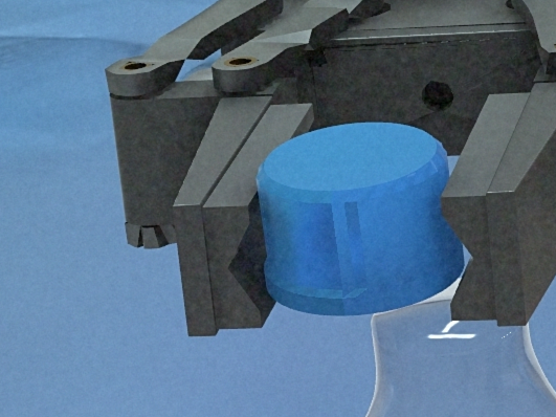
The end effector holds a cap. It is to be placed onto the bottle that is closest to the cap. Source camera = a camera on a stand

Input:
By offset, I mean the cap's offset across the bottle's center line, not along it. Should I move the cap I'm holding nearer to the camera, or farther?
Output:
I should move it farther.
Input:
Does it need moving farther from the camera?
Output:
Yes.
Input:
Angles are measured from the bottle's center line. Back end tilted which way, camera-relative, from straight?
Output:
Away from the camera.
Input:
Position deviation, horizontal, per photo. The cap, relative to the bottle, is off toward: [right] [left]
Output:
Left
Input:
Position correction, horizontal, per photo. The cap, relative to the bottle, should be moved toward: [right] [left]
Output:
Right
